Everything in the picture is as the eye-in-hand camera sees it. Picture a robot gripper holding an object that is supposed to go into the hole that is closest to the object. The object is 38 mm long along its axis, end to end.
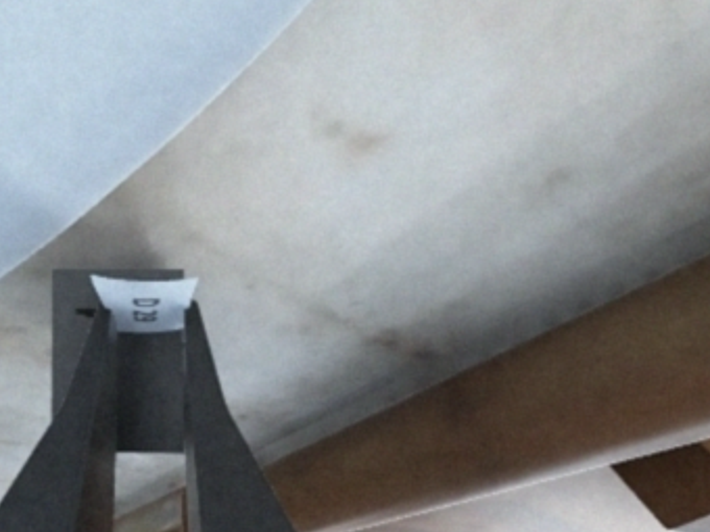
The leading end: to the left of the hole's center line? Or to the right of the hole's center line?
Right
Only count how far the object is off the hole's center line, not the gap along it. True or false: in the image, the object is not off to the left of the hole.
True
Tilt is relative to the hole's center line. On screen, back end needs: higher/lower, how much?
Lower, 9°
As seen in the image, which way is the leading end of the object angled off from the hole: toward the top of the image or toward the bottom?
bottom
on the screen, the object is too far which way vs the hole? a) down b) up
a
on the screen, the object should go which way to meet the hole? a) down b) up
b
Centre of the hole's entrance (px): (112, 313)
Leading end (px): (149, 330)
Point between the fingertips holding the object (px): (152, 316)
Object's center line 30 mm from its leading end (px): (147, 293)
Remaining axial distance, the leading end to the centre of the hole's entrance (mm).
Hard to tell from nearly end-on: roughly 0 to 12 mm. A side view would settle it.
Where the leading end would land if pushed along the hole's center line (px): (149, 330)
